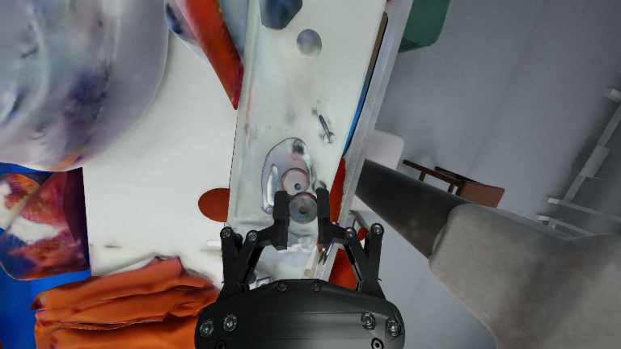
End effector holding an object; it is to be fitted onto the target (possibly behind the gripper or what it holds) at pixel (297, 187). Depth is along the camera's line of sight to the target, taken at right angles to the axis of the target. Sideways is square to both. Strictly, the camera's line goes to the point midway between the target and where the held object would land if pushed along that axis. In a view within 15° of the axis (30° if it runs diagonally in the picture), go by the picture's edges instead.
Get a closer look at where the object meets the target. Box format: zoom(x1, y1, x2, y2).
zoom(260, 150, 360, 250)
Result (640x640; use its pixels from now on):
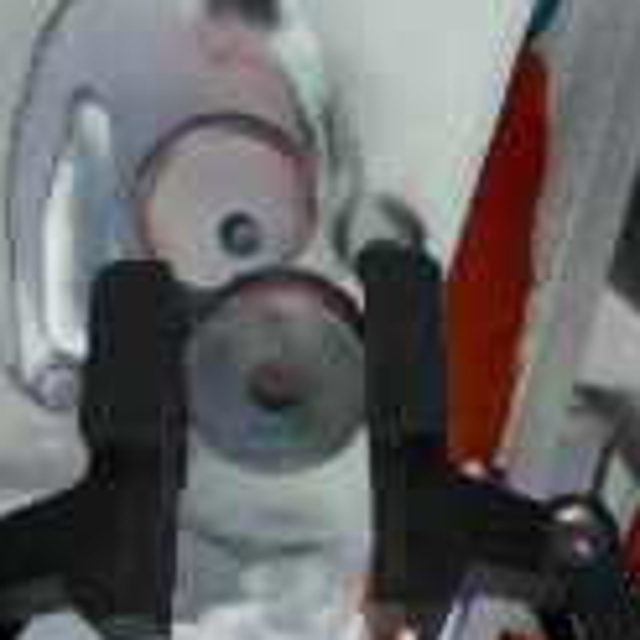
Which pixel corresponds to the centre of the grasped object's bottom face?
x=281, y=355
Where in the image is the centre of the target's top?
x=241, y=241
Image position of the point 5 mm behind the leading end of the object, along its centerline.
x=278, y=372
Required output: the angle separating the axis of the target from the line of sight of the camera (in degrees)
23°
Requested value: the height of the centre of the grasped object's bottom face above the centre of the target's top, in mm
30.4 mm
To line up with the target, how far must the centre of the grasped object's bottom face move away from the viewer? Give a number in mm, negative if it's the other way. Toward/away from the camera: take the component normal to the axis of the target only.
-2.1
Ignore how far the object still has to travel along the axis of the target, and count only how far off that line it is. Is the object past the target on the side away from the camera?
Yes
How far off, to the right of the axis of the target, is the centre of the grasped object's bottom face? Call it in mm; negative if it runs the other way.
-1.0
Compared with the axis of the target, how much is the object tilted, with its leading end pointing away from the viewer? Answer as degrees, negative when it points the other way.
9
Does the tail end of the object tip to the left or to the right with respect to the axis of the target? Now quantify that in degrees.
left, 12°
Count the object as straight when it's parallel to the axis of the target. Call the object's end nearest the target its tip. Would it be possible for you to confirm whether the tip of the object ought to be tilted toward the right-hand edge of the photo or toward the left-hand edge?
It ought to be tilted toward the left-hand edge.
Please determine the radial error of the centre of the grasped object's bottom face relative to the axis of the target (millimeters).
2.3 mm
